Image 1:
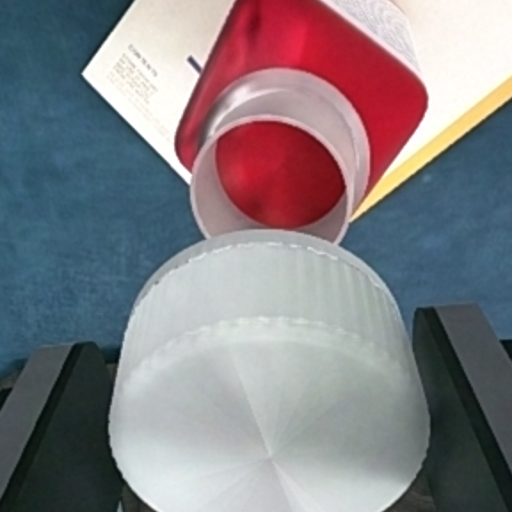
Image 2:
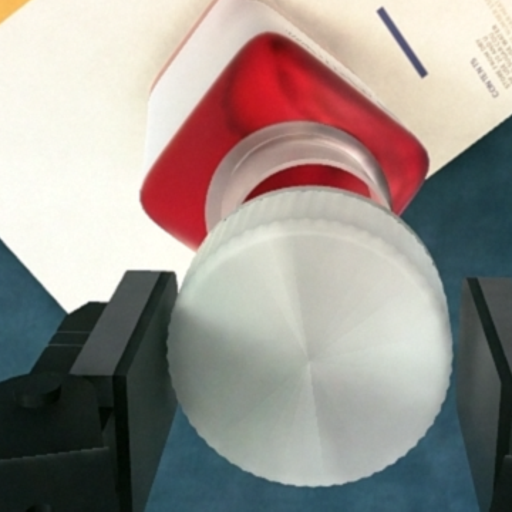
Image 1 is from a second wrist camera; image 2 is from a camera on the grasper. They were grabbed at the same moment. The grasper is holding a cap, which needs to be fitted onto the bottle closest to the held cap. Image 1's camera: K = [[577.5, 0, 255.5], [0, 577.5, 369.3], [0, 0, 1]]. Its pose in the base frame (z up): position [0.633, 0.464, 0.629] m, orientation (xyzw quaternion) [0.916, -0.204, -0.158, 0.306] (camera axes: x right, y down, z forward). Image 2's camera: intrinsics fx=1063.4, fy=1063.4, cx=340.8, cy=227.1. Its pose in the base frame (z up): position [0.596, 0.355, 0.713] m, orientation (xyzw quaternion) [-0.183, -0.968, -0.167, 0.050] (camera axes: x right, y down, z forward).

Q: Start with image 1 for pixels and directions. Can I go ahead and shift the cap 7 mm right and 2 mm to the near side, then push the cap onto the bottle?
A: Not yet. That move goes the wrong way. Tilt the cap's tail end 9.5° left, pivoting on its leading end. Move the cap 7 mm left and 2 mm to the near side. Then slide it straight on.

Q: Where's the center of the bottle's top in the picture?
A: [269, 202]

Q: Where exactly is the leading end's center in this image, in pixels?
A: [265, 355]

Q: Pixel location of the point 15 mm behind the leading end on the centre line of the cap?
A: [267, 427]

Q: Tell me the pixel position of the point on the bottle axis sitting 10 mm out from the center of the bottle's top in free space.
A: [262, 222]

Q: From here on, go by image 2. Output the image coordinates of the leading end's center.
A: [314, 313]

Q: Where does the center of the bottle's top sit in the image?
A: [311, 242]

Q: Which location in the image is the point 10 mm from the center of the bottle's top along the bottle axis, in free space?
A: [318, 259]

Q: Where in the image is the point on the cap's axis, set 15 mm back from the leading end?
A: [311, 351]

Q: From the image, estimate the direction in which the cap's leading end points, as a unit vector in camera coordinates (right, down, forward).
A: [0.01, -0.28, 0.96]

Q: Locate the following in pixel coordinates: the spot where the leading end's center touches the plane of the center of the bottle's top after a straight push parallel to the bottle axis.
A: [282, 222]

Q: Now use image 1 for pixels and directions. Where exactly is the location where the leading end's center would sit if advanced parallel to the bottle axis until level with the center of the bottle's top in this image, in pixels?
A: [299, 220]
